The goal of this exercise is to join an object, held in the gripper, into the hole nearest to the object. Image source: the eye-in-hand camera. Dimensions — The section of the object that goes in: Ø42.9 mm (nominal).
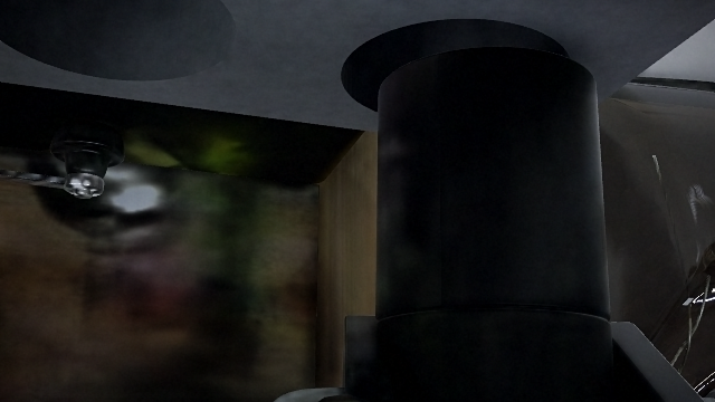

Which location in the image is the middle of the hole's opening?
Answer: [454, 77]
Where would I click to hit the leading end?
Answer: [485, 92]
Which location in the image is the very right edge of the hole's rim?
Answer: [571, 71]
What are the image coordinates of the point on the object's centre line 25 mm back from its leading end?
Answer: [488, 212]
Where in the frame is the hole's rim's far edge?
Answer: [457, 123]
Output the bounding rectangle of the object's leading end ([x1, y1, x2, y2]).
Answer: [378, 44, 596, 129]
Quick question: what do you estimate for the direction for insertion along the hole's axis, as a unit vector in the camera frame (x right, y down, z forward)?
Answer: [0.01, -0.95, 0.32]
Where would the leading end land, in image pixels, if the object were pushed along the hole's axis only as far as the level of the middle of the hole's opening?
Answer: [484, 74]
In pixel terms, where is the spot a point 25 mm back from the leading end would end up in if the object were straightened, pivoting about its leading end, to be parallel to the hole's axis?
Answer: [490, 211]
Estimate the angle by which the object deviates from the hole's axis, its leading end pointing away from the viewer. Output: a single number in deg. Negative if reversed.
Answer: -3
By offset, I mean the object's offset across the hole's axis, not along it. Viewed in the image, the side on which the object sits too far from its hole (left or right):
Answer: Right
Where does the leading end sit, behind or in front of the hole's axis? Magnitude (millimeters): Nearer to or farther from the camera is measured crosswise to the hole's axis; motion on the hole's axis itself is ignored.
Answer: 1 mm in front
